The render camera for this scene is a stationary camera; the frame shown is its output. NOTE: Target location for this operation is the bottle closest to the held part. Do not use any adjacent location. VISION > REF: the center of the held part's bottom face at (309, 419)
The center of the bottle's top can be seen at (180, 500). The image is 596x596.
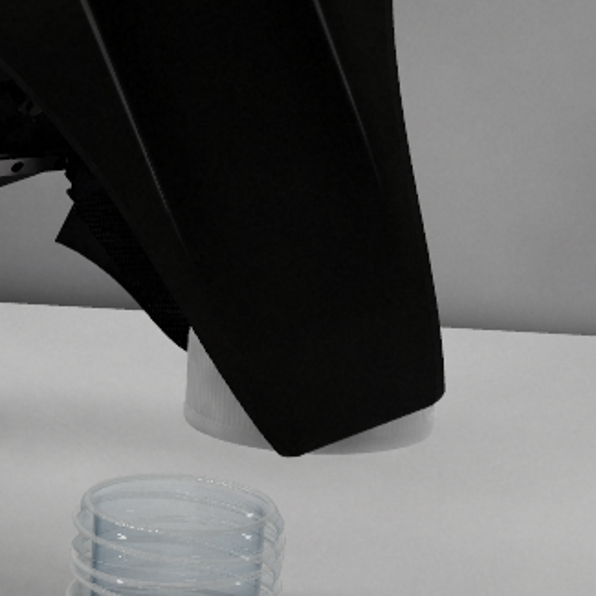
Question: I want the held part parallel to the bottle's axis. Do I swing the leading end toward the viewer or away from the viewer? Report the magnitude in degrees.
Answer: Away, 0.2°
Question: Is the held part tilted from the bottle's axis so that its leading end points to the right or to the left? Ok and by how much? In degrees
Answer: Right, 1.3°
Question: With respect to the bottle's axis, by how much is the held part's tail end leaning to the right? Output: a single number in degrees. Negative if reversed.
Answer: -1.3
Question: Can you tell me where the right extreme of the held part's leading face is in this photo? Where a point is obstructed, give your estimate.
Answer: (434, 425)
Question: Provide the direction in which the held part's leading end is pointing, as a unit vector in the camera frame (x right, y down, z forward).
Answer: [-0.03, 0.97, 0.26]
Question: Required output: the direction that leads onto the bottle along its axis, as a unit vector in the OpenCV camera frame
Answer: [-0.06, 0.96, 0.26]
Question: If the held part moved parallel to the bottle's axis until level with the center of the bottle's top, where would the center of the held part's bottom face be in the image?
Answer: (302, 508)
